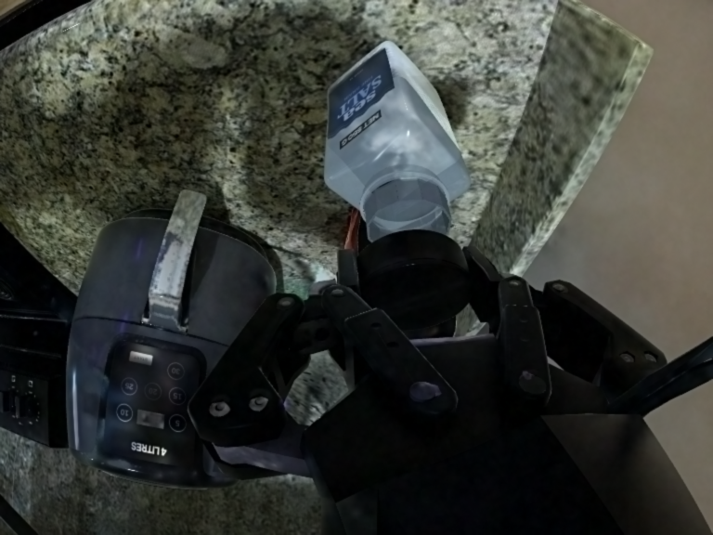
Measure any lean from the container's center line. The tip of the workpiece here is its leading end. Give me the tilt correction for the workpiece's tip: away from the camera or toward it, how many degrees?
Toward the camera, 6.0°
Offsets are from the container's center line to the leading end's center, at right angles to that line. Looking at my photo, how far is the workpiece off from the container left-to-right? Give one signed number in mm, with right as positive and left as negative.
-3 mm
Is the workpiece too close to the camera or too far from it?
Too close
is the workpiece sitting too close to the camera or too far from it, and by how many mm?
too close to the camera, 13 mm
